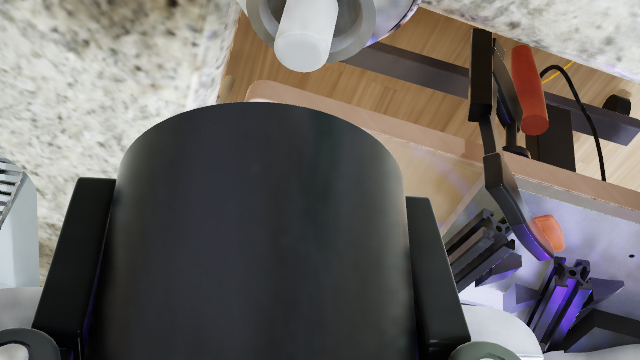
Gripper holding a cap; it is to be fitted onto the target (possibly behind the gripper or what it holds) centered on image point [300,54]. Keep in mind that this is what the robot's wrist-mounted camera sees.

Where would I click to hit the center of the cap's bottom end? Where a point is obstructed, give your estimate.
(262, 194)

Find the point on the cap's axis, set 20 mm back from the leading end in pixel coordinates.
(257, 293)

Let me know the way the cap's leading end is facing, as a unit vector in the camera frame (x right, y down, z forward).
[0.00, -0.81, 0.58]

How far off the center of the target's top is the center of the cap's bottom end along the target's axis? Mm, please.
39 mm

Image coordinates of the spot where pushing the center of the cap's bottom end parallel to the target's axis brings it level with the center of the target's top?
(299, 54)

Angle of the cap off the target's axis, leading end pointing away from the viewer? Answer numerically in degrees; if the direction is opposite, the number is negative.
-1.8

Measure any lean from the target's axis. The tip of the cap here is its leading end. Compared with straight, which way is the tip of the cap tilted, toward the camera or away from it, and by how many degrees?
Toward the camera, 1.8°

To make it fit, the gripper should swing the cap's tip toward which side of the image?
Right

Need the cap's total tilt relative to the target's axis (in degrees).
9.8
